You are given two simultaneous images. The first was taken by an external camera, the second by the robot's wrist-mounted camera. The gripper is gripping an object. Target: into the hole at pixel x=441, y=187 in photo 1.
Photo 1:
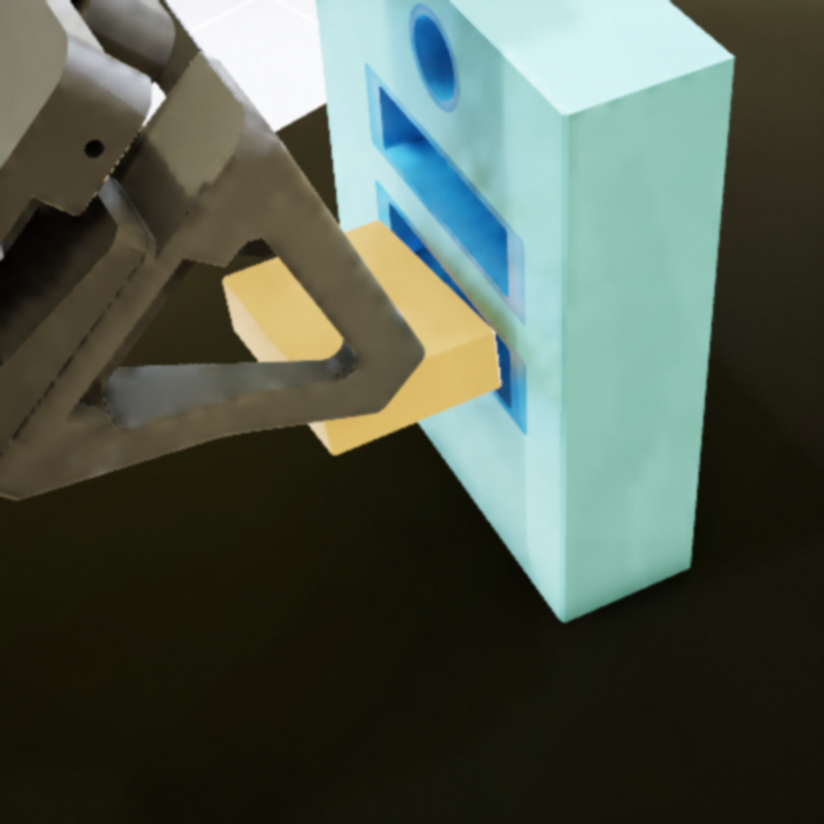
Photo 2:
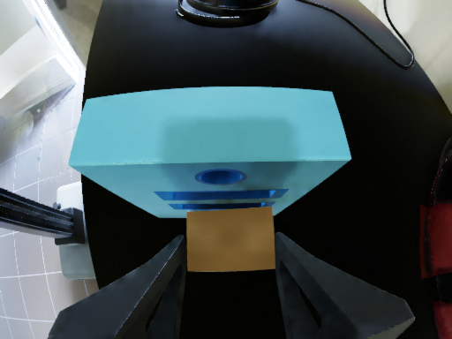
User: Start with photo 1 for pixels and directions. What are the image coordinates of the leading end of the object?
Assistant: (438, 299)
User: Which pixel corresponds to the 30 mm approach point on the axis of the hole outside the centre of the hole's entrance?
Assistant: (290, 241)
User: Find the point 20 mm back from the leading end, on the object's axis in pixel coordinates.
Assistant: (343, 336)
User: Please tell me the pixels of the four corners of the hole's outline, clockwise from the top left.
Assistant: (378, 83), (507, 231), (508, 299), (384, 150)
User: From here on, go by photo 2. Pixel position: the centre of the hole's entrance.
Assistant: (221, 195)
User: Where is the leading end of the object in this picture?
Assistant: (229, 210)
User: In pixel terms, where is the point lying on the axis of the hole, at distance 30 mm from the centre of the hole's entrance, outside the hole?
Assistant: (222, 258)
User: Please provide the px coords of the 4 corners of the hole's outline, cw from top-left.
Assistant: (166, 192), (276, 190), (269, 197), (173, 199)
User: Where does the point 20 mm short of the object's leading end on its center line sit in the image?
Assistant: (231, 245)
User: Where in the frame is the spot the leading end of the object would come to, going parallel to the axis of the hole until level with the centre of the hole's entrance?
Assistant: (229, 204)
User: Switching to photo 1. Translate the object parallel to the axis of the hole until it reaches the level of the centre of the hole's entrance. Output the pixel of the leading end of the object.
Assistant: (457, 292)
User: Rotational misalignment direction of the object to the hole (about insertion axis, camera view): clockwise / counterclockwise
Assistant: counterclockwise
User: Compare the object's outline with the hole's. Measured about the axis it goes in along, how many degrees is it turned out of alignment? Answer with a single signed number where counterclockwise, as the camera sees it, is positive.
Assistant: +9 degrees
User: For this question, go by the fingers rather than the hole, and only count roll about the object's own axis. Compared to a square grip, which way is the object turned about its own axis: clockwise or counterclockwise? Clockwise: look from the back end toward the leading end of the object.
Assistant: counterclockwise
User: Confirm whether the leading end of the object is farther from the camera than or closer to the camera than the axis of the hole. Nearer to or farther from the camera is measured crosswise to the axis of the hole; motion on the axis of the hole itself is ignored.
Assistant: farther
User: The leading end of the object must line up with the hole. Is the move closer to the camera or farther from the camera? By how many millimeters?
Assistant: 11 mm closer
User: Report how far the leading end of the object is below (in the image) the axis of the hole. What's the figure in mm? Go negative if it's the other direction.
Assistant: 19
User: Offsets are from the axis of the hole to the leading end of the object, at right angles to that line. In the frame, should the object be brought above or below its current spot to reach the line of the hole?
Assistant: Above
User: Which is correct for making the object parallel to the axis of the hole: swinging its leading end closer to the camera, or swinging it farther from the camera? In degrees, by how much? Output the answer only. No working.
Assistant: 0°
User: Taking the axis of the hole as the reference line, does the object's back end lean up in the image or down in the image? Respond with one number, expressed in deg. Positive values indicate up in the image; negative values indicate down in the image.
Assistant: -1
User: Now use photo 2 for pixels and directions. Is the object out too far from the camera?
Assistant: Yes
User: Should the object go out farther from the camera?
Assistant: No
